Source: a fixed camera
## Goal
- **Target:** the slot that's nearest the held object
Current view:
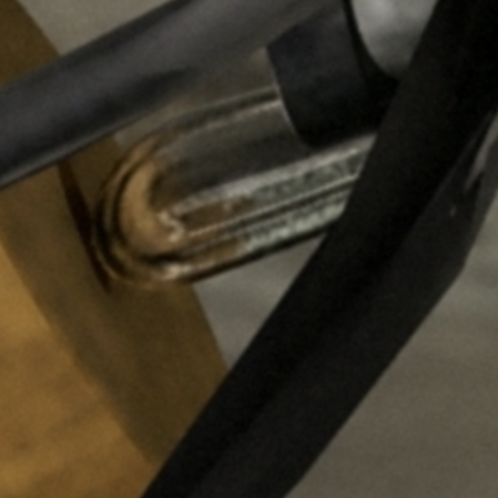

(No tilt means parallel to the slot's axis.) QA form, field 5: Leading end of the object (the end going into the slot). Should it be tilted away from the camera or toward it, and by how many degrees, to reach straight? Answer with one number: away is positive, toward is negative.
-17°

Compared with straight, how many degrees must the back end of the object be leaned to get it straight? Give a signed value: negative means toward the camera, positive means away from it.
+17°

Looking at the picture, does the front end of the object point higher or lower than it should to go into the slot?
higher

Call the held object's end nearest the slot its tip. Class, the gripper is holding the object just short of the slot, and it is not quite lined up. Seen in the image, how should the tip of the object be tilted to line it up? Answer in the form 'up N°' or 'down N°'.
down 11°

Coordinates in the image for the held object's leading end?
(96, 222)

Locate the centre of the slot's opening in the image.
(81, 215)

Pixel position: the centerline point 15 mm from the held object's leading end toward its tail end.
(215, 186)

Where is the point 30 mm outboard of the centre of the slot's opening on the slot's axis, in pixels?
(320, 81)

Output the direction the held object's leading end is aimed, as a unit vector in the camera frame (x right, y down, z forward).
[-0.87, 0.27, 0.42]

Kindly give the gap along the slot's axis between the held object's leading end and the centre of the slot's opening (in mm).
1.7 mm

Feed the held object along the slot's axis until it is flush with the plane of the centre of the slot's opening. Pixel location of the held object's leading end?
(82, 230)
